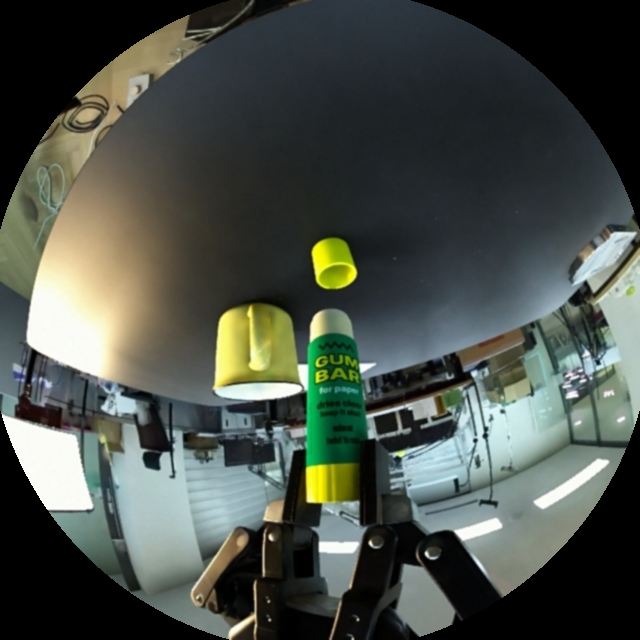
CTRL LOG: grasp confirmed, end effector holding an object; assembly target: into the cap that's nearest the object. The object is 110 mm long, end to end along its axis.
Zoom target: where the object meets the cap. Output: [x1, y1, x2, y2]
[190, 210, 460, 480]
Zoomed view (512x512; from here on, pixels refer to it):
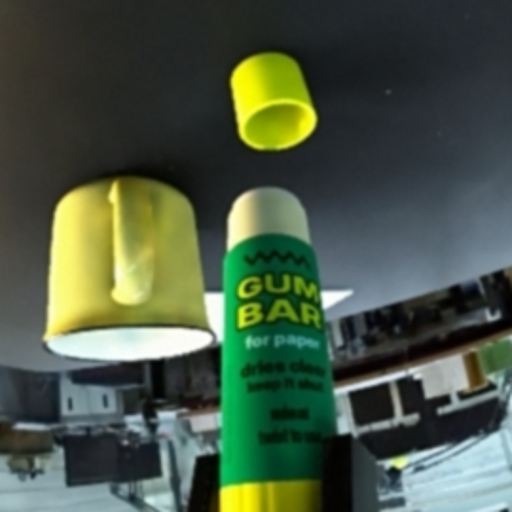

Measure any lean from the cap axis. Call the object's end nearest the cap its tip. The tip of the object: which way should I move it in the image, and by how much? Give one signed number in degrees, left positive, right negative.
4°

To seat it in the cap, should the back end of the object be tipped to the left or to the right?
right

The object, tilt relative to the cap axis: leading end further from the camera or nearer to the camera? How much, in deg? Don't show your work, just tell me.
further, 17°

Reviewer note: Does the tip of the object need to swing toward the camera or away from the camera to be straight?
The tip needs to swing 17° toward the camera.

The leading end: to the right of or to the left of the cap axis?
left

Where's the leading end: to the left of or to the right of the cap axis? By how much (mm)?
left, 10.9 mm
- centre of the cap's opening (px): (278, 126)
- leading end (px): (267, 211)
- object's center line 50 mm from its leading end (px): (274, 336)
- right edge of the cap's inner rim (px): (312, 119)
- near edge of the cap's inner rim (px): (274, 103)
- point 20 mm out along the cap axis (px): (288, 167)
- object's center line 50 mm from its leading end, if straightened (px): (292, 349)
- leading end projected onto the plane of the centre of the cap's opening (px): (252, 134)
